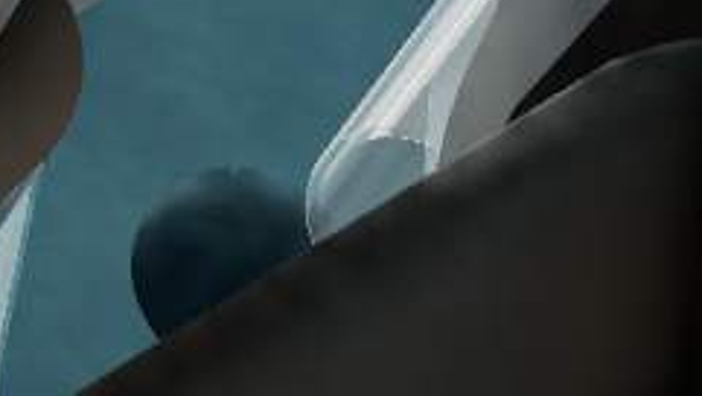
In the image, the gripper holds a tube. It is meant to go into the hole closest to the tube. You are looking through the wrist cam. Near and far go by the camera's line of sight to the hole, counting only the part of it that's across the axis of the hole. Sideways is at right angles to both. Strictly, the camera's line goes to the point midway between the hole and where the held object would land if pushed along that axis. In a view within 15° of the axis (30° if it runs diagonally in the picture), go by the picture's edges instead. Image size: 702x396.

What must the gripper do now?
Swing the tube's back end 5° nearer to the camera, pivoting on its leading end. Move the tube 8.5 mm to the left and 7.0 mm nearer to the camera. Then push it straight in.
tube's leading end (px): (409, 225)
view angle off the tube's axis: 41°
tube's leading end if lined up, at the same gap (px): (288, 218)
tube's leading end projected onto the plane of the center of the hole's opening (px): (364, 277)
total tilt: 5°
